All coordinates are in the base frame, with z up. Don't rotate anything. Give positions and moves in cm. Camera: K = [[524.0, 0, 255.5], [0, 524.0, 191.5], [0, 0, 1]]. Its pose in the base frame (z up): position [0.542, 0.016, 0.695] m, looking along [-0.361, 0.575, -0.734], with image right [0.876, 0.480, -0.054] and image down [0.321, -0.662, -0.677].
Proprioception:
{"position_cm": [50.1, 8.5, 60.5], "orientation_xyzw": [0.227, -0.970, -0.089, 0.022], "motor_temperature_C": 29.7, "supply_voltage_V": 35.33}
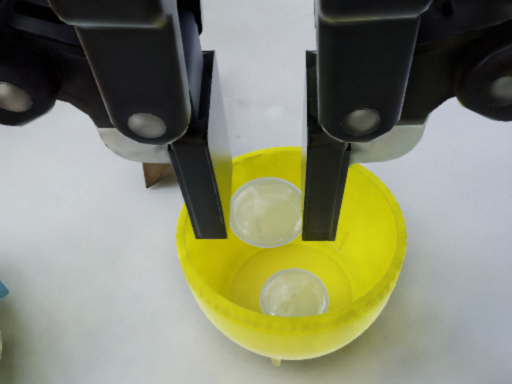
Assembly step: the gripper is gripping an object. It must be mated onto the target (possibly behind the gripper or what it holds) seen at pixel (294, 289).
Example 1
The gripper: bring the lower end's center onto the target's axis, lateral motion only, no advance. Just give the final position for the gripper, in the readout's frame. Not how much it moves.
[50.5, 8.9, 60.5]
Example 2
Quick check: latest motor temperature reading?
29.7 C
